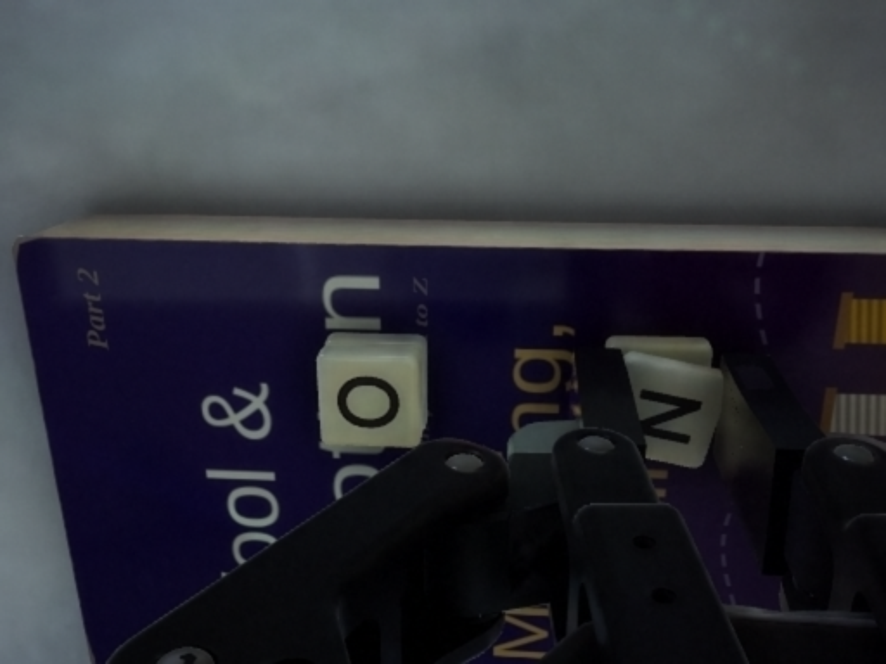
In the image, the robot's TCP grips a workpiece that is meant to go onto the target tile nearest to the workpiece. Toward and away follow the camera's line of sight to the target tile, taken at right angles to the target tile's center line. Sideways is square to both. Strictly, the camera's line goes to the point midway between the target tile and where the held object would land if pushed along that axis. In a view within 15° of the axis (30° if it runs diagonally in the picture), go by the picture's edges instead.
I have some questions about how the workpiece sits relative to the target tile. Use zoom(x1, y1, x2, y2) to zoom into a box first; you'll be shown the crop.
zoom(560, 280, 770, 490)
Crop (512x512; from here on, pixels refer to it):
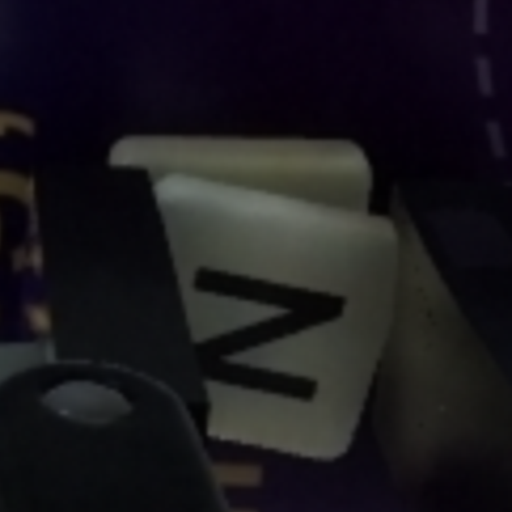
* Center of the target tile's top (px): (235, 274)
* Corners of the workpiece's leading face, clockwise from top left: (157, 167), (411, 220), (335, 439), (92, 389)
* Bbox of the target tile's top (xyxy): [100, 155, 377, 390]
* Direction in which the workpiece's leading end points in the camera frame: [0.09, -0.38, 0.92]
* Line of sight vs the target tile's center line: 27°
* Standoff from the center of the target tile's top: 1.0 mm
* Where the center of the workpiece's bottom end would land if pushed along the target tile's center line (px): (246, 301)
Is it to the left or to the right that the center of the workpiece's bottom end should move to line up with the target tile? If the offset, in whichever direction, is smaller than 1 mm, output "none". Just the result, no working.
none
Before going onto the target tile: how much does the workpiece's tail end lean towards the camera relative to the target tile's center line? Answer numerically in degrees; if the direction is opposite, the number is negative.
0
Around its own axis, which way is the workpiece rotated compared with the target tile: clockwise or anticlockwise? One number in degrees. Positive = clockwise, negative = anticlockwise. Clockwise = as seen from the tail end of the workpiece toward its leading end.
11
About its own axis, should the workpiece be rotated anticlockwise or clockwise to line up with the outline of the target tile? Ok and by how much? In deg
11° anticlockwise
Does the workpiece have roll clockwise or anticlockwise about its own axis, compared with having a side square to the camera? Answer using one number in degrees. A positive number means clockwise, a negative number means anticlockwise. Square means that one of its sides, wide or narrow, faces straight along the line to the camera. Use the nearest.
30
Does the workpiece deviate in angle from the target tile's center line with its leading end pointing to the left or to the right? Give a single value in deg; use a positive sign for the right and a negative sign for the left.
1
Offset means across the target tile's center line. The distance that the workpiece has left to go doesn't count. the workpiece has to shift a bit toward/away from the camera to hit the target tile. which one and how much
toward, 2.4 mm
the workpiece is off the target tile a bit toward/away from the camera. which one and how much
away, 2.4 mm
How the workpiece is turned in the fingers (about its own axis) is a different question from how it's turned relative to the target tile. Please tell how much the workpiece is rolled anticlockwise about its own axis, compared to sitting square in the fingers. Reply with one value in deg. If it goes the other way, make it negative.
-11
